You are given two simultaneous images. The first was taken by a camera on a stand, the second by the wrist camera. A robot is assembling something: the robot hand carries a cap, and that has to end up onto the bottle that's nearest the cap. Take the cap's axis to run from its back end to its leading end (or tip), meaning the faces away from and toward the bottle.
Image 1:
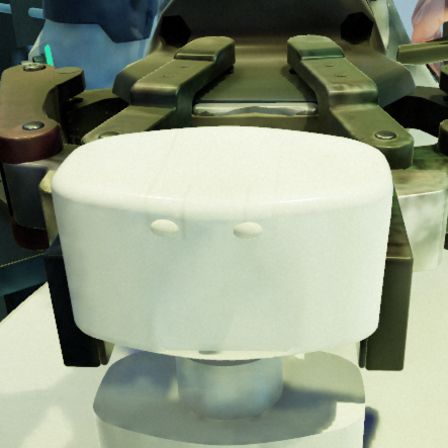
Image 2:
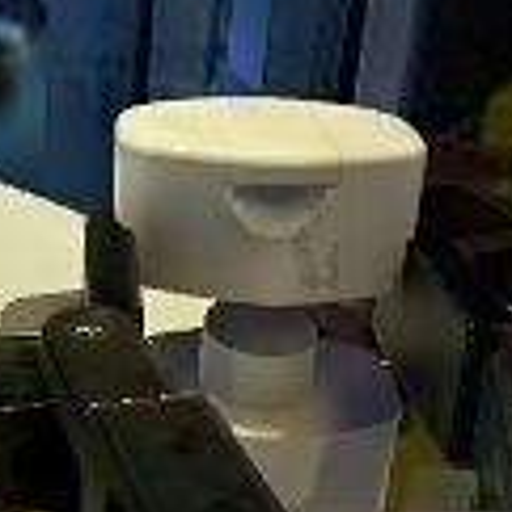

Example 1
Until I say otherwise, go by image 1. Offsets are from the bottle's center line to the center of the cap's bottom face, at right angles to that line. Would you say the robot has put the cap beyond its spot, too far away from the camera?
No
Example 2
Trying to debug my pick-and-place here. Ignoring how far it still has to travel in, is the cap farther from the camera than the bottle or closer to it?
Closer
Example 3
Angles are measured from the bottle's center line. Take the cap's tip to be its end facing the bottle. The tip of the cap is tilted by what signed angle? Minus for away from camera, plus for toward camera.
-3°
